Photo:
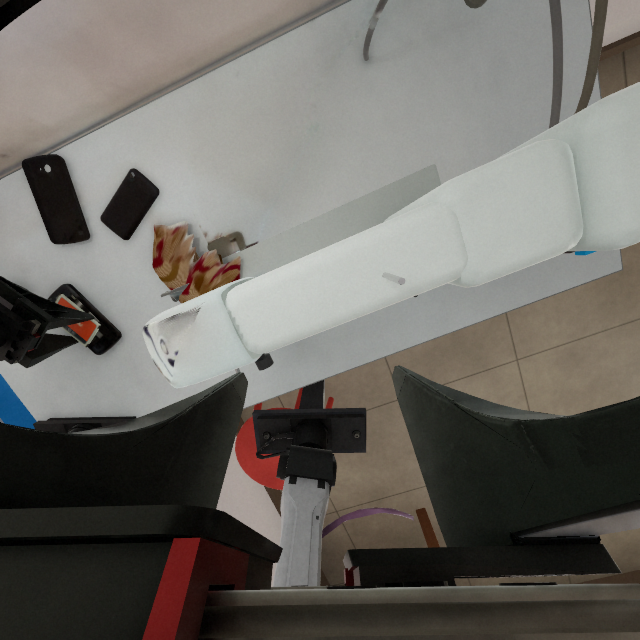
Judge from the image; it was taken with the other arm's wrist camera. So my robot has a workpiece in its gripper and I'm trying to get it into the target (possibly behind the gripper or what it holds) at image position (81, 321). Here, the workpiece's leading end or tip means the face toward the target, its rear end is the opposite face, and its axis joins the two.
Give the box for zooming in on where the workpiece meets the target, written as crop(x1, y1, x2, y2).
crop(20, 240, 130, 350)
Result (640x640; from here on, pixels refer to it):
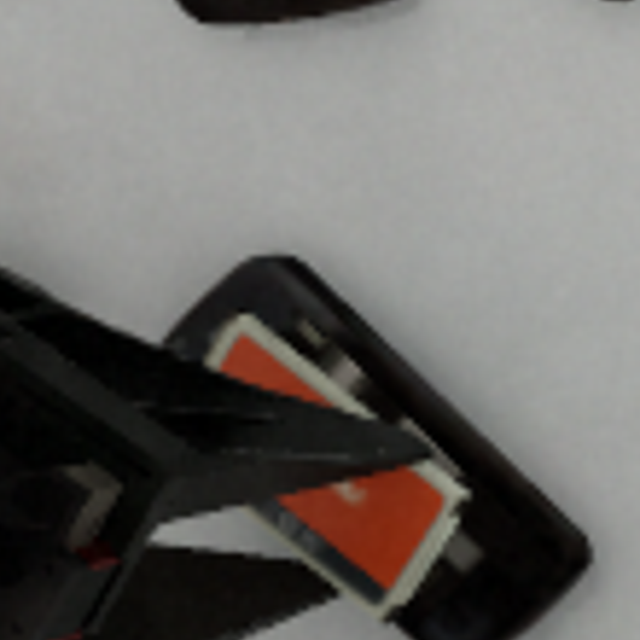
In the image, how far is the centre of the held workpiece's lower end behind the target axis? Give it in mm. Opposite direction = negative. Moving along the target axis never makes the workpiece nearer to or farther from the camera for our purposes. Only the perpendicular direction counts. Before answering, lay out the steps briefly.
Leading end at (321, 468), target at (357, 474)
Gap along the axis ≈ 6.9 mm
Pushed straight in, it lands at (342, 462)
Its miss has a component of 7.7 px away from the viewer
Scale that way ≈ 2.88 px/mm
Offset = 7.7 / 2.88 = 2.7 mm
Answer: 2.7
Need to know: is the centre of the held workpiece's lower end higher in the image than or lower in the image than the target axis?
Higher
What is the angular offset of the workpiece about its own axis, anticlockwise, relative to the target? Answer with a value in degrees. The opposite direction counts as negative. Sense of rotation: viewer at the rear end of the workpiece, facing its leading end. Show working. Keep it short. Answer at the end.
Across its leading end, its midline runs from (206, 375) to (434, 559)
Matched to the target, that would run from (219, 357) to (420, 576)
So it's rolled about 10° anticlockwise
Answer: 10
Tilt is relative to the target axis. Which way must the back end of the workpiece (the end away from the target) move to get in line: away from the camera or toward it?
Toward it
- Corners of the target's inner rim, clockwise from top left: (297, 309), (523, 525), (413, 631), (189, 423)
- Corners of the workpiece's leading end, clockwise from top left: (245, 308), (475, 495), (394, 622), (169, 440)
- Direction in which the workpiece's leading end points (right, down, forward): [0.10, -0.20, 0.98]
